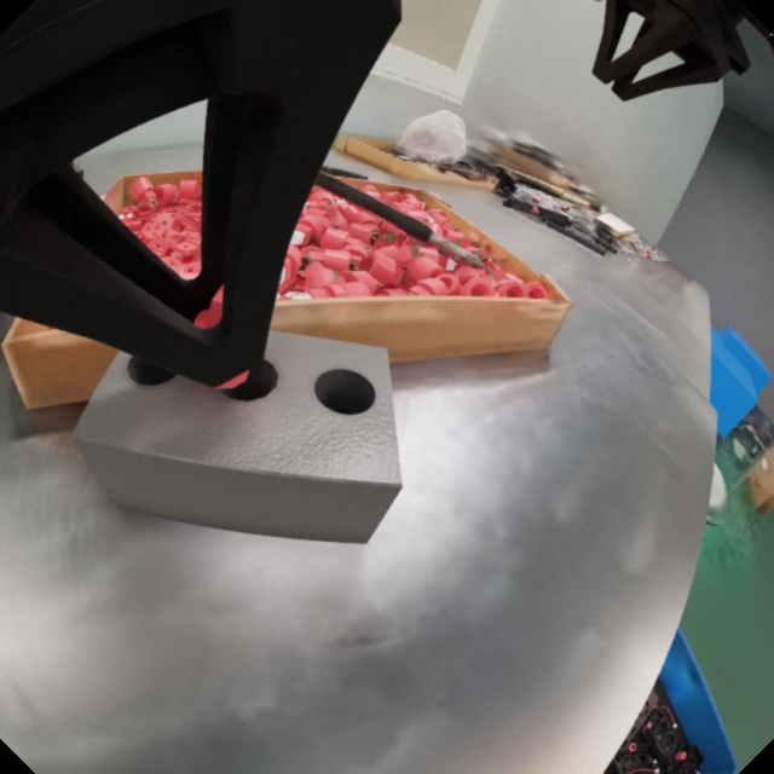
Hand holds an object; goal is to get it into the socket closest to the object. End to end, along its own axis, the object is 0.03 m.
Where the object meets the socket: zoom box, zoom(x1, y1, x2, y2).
zoom(120, 260, 320, 460)
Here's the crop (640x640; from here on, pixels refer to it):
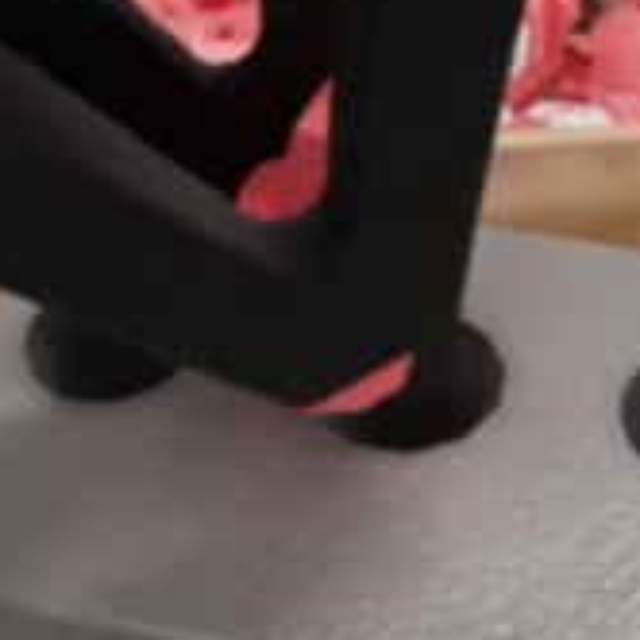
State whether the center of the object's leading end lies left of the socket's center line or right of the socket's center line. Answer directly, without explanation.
Left
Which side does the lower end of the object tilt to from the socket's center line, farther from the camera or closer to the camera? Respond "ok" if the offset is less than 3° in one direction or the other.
Closer
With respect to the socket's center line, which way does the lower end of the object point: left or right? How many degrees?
Left, 15°
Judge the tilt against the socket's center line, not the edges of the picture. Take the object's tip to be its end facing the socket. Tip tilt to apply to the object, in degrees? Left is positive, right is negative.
-15°
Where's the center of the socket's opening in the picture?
(404,373)
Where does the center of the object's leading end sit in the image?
(310,347)
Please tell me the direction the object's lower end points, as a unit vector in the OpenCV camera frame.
[-0.46, 0.74, 0.49]
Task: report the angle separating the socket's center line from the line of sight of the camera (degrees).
46°
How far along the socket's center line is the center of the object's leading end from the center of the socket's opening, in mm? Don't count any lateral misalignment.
4.1 mm
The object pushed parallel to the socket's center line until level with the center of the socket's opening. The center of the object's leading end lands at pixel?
(313,382)
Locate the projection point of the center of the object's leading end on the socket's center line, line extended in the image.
(403,339)
